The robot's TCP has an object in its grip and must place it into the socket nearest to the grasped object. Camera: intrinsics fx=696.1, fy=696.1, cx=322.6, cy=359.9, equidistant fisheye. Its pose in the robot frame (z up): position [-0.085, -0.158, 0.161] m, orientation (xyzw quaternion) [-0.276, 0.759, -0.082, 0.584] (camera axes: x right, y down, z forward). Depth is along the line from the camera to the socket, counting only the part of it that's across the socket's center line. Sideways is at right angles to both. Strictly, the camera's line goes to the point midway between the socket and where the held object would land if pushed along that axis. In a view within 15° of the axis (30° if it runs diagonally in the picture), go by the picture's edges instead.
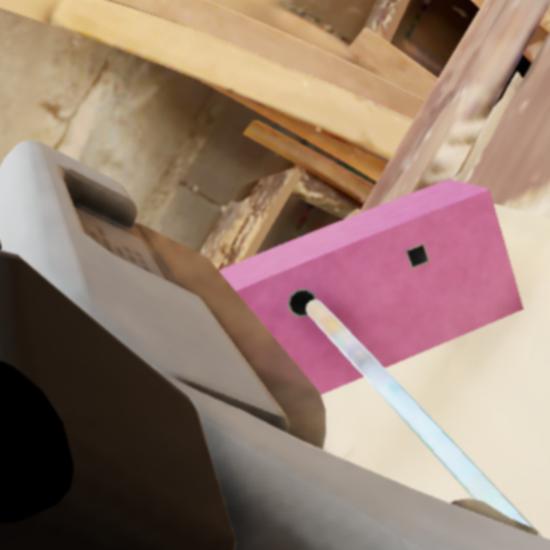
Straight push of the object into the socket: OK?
Not yet. Tilt the object's back end 5.9° to the left and 11.4° toward the viewer, pivoting on its leading end. Shift the object 2.6 mm to the left and 2.6 mm toward the viewer. Then push it straight in.

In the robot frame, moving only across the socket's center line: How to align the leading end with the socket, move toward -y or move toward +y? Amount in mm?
+y, 1.0 mm

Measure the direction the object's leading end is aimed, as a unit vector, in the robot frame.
[0.98, -0.01, 0.22]

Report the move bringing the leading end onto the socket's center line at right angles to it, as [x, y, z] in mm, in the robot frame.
[0.0, 1.0, 3.5]

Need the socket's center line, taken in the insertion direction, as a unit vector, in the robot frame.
[1.00, 0.00, 0.00]
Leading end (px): (312, 306)
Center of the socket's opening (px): (302, 303)
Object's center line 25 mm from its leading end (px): (337, 333)
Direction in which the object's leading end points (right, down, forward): [-0.34, -0.42, 0.84]
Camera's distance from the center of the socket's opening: 25.3 cm
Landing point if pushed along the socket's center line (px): (312, 305)
